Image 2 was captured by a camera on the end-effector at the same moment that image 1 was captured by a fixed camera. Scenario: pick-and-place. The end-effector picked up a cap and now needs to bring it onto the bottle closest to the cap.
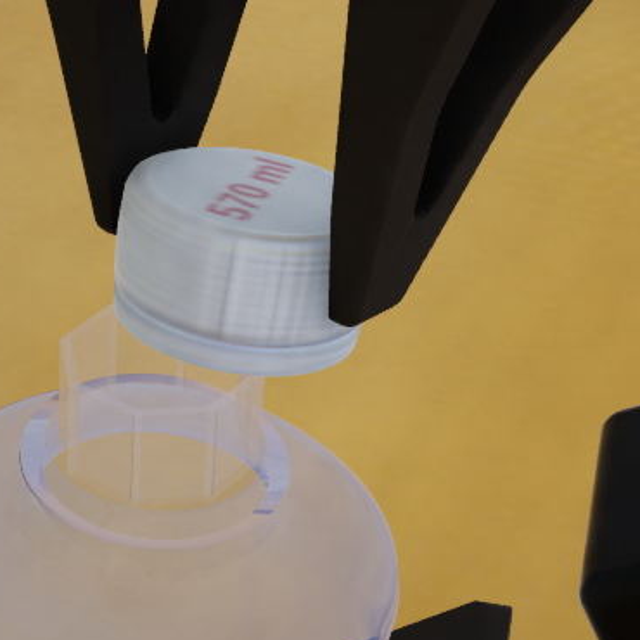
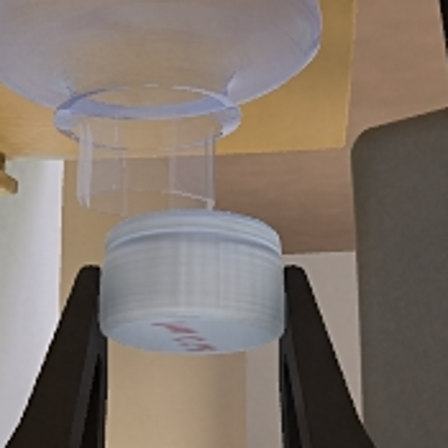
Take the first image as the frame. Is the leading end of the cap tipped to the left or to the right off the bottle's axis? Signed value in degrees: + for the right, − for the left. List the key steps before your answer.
Leading end at (234, 321)
10 mm back along its center line: (246, 251)
If it were straight, that would be at (239, 257)
The difference has a component of 7.6 px to the right
At about 7.85 px/mm, that's 7.6 / 7.85 = 1.0 mm
Its back end leans asin(1.0 / 10) = 6° that way, so its leading end points to the left
Final answer: -6
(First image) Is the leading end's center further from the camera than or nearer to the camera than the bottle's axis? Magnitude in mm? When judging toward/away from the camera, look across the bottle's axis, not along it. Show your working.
The first image: leading end at (234, 321), bottle at (161, 355)
The second image: leading end at (193, 241), bottle at (146, 205)
Let g be the gap along the axis, d the offset away from the first image's camera, and s the offset to the right in the first image
s ≈ 9.3 mm
In the first image it looks 4.8 mm out along the axis: 0.82 g + 0.58 d - 0.01 s = 4.8
In the second image it looks 6.5 mm out along the axis: 0.98 g - 0.17 d - 0.12 s = 6.5
Solving: g = 7.4 mm, d = -2.0 mm
Final answer: Nearer, 2.0 mm
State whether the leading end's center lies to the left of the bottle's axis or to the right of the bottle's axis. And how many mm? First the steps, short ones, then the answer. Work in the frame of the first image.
Leading end at (234, 321), bottle at (161, 355)
Gap along the axis ≈ 7.4 mm
Pushed straight on, it lands at (231, 368)
Its miss has a component of 70.8 px to the right
Scale that way ≈ 7.59 px/mm
Offset = 70.8 / 7.59 = 9.3 mm
Final answer: Right, 9.3 mm
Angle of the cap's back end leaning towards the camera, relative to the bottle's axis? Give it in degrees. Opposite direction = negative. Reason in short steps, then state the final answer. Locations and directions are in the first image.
Leading end at (234, 321)
10 mm back along its center line: (246, 251)
If it were straight, that would be at (239, 257)
The difference has a component of 7.2 px further from the camera
At about 4.21 px/mm, that's 7.2 / 4.21 = 1.7 mm
Its back end leans asin(1.7 / 10) = 10° that way, so its leading end points nearer to the camera
Final answer: -10
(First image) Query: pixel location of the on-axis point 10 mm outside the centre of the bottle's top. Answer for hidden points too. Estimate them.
(164, 292)
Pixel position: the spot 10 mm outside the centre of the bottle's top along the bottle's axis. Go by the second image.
(145, 256)
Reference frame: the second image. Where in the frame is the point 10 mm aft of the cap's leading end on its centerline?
(192, 292)
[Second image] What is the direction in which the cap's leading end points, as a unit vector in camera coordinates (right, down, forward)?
[0.00, -0.81, 0.58]
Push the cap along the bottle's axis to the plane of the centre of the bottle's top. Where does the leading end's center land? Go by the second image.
(193, 202)
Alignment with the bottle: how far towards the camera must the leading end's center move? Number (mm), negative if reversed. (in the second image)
-3.6
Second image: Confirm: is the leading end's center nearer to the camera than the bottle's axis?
Yes
